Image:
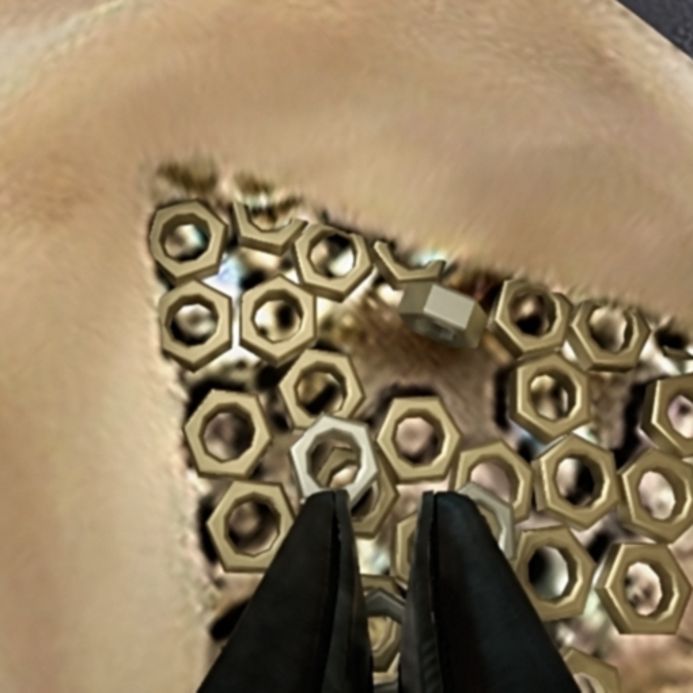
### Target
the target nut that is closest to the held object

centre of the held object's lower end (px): [380, 645]
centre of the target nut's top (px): [366, 621]
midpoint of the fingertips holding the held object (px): [378, 564]
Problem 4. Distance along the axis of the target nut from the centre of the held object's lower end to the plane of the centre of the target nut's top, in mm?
Hard to tell from nearly end-on: roughly 3 to 15 mm. A side view would settle it.
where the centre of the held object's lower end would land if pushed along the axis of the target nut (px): [365, 643]
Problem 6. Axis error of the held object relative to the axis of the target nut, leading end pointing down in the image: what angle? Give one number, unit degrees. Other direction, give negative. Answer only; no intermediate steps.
-3.6
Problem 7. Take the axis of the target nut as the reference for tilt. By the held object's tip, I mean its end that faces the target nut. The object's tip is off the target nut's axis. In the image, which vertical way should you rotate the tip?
Down
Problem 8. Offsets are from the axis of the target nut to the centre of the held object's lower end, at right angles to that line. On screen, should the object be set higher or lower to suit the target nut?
higher
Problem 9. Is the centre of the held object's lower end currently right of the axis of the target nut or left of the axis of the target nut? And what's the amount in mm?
left, 0.1 mm
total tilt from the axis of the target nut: 8.9°
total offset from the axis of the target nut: 1.8 mm
